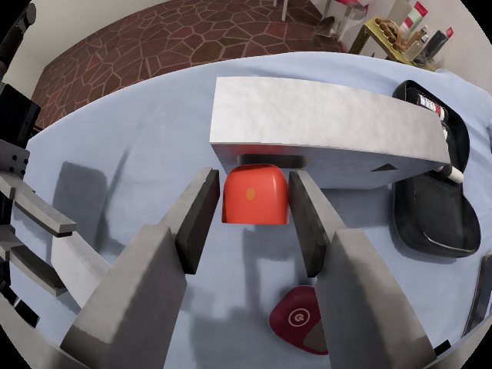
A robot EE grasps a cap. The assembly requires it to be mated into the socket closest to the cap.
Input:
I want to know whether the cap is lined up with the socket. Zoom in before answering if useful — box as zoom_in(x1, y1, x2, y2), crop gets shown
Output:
zoom_in(150, 110, 340, 300)
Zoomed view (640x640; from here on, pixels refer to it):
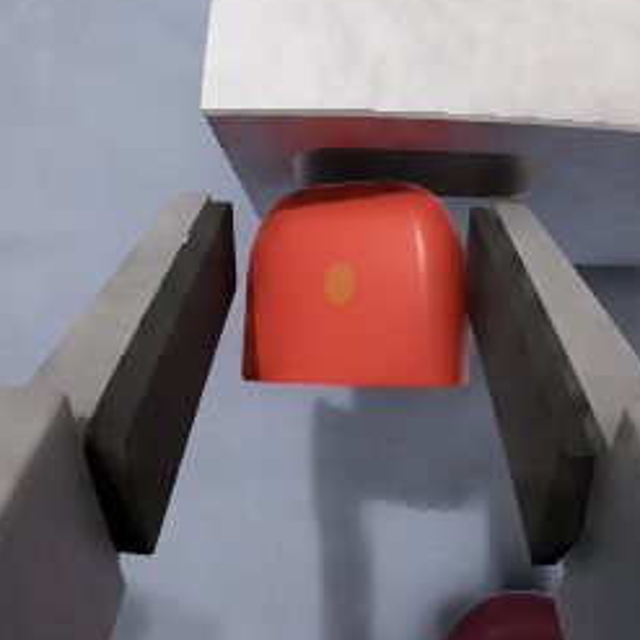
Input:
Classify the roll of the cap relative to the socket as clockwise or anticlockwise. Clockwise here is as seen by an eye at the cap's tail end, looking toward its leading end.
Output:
Anticlockwise
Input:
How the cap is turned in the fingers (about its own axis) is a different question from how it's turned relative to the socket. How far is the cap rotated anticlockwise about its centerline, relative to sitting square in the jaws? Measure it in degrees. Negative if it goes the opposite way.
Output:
+17.8
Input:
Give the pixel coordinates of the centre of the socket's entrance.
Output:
(418, 175)
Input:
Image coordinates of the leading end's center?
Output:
(359, 189)
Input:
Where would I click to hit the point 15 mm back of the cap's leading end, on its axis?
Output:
(357, 302)
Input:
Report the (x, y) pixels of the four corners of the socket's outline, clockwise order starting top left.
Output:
(289, 146), (560, 156), (517, 199), (299, 193)
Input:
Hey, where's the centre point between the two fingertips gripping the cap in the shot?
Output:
(349, 245)
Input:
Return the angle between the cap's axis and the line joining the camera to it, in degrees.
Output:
74.7
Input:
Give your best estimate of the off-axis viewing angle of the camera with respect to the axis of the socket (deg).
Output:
73.3
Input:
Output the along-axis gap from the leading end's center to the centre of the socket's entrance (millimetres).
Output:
2.3
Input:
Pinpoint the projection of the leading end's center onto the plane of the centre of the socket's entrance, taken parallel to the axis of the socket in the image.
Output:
(359, 173)
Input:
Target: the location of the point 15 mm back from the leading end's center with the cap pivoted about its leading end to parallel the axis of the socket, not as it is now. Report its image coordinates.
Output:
(356, 302)
